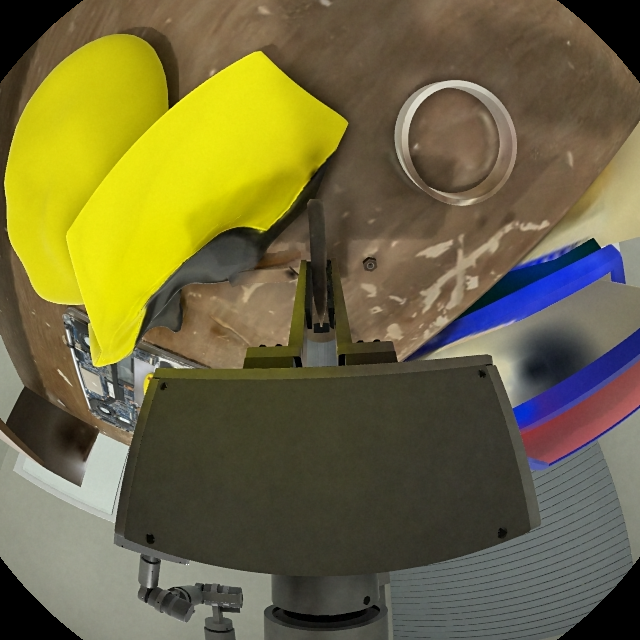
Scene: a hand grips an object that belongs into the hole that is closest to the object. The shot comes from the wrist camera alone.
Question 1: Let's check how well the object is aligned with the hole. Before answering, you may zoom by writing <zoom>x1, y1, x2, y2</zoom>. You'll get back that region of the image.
<zoom>270, 270, 370, 370</zoom>
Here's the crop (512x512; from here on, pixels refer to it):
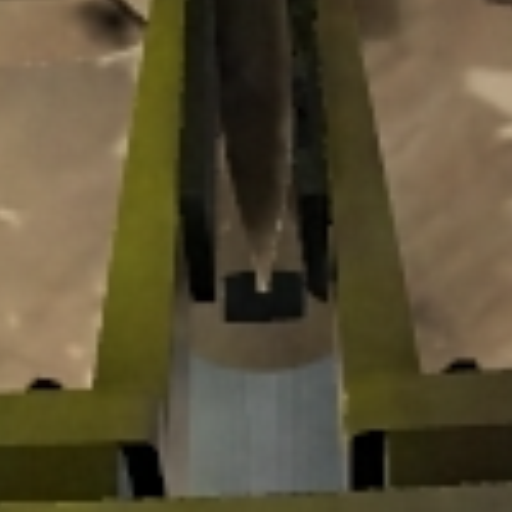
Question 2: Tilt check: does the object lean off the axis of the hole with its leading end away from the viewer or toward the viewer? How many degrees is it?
3° away
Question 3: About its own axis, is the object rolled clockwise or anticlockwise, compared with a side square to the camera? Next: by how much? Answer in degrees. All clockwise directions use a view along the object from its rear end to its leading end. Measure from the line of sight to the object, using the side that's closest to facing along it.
Unclear from this view: probably between 35° clockwise and 3° clockwise. A closer look or another angle would help.
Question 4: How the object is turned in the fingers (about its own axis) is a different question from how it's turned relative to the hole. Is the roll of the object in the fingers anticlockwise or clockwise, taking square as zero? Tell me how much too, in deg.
Hard to tell from this view: somewhere between 18° clockwise and 14° anticlockwise. I'd look again from closer, or from another side.
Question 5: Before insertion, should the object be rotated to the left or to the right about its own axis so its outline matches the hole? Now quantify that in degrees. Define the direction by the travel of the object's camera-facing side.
Unclear from this view: somewhere between 7° right and 39° right. I'd look again from closer, or from another side.
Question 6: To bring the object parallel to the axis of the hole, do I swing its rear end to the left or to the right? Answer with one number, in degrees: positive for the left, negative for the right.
-1
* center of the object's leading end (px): (267, 274)
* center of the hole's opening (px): (264, 294)
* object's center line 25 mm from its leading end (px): (261, 158)
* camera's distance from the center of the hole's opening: 23.4 cm
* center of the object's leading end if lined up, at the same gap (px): (263, 272)
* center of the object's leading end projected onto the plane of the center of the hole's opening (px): (268, 296)
